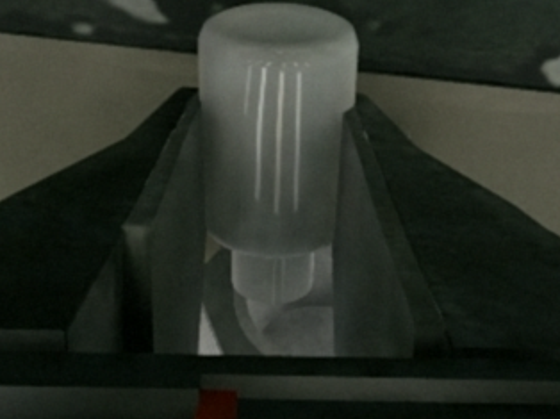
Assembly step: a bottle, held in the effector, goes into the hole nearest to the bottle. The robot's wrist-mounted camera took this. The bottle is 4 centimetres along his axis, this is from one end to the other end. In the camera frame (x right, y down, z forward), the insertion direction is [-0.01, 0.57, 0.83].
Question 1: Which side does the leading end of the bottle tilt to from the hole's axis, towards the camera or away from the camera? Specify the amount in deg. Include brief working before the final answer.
Leading end at (272, 281)
30 mm back along its center line: (277, 95)
If it were straight, that would be at (273, 158)
The difference has a component of 77.6 px away from the camera
At about 5.97 px/mm, that's 77.6 / 5.97 = 13.0 mm
Its rear end leans asin(13.0 / 30) = 26° that way, so its leading end points towards the camera
Answer: Towards, 26°
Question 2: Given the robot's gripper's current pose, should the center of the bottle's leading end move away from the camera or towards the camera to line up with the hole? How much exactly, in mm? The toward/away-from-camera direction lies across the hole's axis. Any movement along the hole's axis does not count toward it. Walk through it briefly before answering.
Leading end at (272, 281), hole at (324, 295)
Gap along the axis ≈ 7.0 mm
Pushed straight in, it lands at (272, 304)
Its miss has a component of 12.1 px towards the camera
Scale that way ≈ 5.61 px/mm
Offset = 12.1 / 5.61 = 2.2 mm
Answer: Away, 2.2 mm
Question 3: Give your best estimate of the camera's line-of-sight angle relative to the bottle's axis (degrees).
57°
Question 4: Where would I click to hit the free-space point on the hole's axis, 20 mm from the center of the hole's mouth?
(331, 223)
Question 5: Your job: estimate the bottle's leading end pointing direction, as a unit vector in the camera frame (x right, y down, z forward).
[-0.02, 0.87, 0.50]
